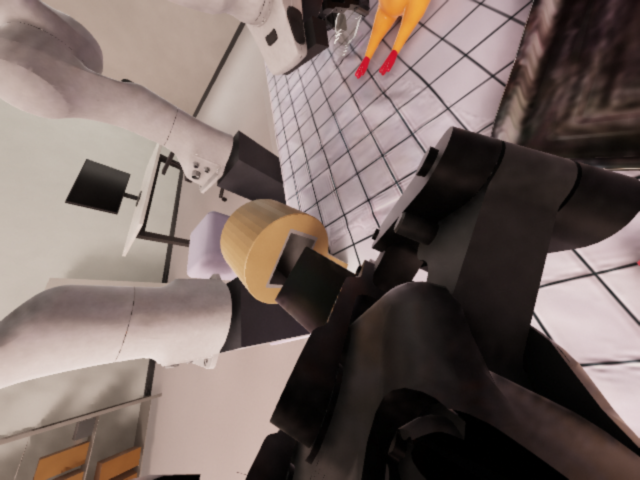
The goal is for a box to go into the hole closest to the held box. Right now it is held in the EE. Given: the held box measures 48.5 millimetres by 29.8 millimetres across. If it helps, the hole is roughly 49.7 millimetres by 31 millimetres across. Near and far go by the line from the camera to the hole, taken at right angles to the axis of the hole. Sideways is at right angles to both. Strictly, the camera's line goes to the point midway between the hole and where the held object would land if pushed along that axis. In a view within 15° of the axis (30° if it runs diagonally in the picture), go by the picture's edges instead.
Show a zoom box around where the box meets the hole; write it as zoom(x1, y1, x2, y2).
zoom(220, 190, 360, 330)
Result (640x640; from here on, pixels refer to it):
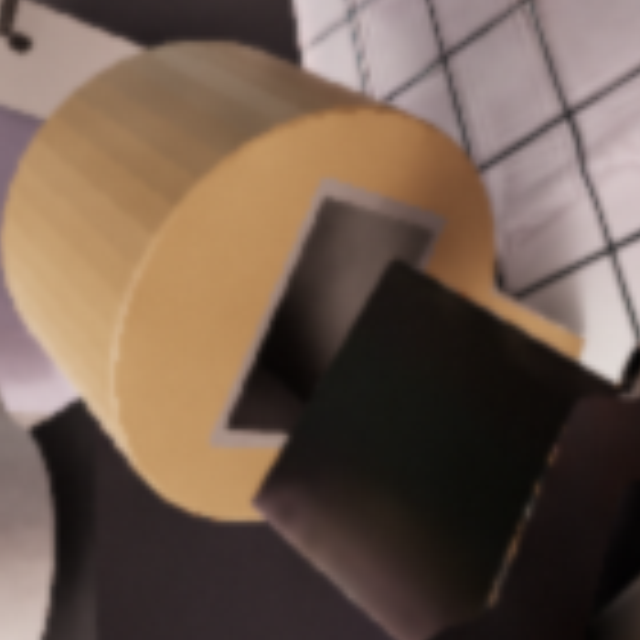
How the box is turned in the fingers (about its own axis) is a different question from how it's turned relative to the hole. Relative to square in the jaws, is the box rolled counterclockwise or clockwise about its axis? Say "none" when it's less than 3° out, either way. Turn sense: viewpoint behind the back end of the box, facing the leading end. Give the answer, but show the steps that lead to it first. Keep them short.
Across its leading end, its midline runs from (301, 511) to (434, 276)
Square in the fingers, that would run from (317, 511) to (421, 271)
So it's rolled about 10° clockwise
So: Clockwise
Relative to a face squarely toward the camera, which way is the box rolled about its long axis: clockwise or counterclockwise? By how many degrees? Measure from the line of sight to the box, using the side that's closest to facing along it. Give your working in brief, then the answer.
Across its leading end, its midline runs from (301, 511) to (434, 276)
Square to the camera, that would run from (288, 507) to (444, 285)
So it's rolled about 10° counterclockwise
So: Counterclockwise, 10°
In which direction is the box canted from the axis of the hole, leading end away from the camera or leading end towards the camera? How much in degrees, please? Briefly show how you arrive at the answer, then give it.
Leading end at (368, 392)
30 mm back along its center line: (491, 479)
If it were straight, that would be at (479, 482)
The difference has a component of 9.6 px away from the camera
At about 3.36 px/mm, that's 9.6 / 3.36 = 2.9 mm
Its back end leans asin(2.9 / 30) = 6° that way, so its leading end points towards the camera
So: Towards, 6°
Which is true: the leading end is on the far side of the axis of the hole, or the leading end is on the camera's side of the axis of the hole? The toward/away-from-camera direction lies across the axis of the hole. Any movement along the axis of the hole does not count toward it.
Camera's side
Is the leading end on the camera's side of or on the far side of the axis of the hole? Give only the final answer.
Camera's side
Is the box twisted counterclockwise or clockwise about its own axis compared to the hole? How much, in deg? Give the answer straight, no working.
Clockwise, 10°
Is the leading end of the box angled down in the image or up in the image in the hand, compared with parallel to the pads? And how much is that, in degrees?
0°
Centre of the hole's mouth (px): (334, 324)
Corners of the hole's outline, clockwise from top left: (325, 193), (434, 230), (342, 437), (223, 430)
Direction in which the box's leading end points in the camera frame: [-0.72, -0.36, 0.59]
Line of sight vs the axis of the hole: 44°
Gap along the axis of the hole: 21.2 mm
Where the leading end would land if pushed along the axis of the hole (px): (306, 342)
